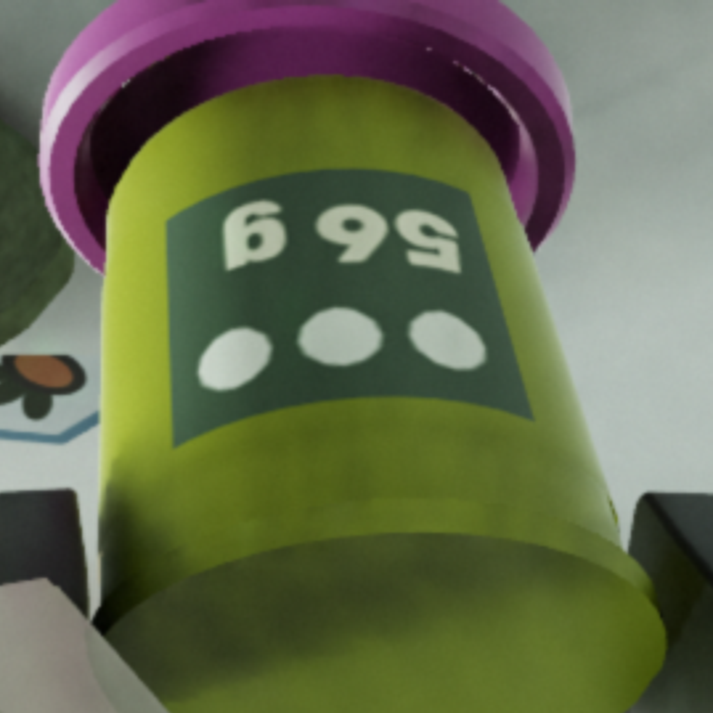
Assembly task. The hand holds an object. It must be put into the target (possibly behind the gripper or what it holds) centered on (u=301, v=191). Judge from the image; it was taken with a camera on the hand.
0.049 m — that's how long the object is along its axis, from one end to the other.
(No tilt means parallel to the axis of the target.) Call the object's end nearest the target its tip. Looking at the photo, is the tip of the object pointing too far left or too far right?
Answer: It's pointing too far left.
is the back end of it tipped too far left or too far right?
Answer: right
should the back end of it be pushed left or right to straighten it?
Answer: left
